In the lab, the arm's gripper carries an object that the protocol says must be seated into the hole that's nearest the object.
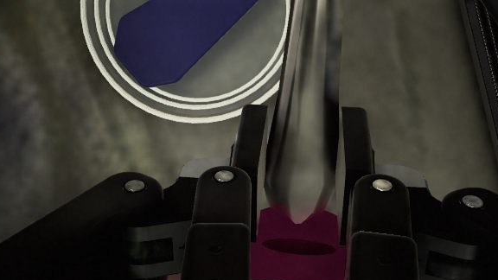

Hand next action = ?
Swing the object's rear end 6° away from the camera, pivoting on its leading end. Move the object 0.0019 m right and 0.0033 m away from the camera. Then guide it straight in.
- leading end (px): (296, 217)
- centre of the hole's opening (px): (298, 246)
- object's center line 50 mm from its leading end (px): (310, 80)
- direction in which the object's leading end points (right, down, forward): [-0.03, 0.77, 0.63]

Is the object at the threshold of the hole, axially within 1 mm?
no
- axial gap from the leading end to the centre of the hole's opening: 0.0148 m
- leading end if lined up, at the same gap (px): (302, 211)
